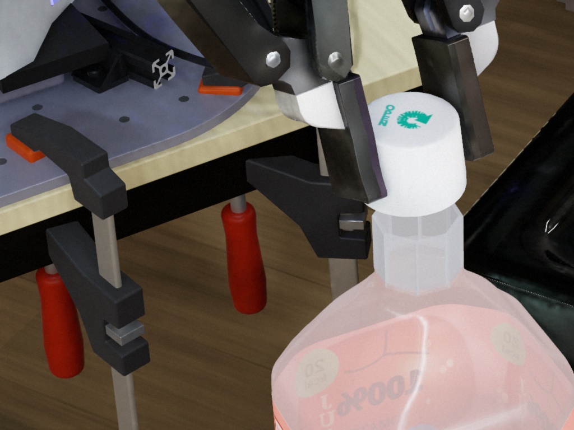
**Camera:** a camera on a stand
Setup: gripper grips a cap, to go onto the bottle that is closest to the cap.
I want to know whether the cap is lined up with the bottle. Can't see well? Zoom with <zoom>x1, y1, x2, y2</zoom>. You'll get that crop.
<zoom>334, 80, 574, 320</zoom>
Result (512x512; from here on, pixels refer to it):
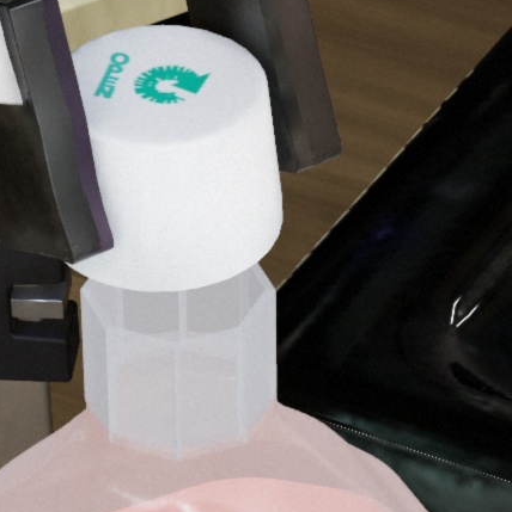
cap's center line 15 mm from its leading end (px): x=160, y=133
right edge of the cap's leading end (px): x=283, y=217
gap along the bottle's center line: 17.2 mm
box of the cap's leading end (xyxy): [45, 151, 282, 293]
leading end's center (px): x=163, y=221
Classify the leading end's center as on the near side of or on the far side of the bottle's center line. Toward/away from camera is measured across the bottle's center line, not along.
near side
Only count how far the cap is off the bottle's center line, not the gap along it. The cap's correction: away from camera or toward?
Away from the camera.
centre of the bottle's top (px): x=177, y=289
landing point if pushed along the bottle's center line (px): x=166, y=320
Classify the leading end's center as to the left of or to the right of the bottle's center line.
left
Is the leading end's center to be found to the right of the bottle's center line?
no
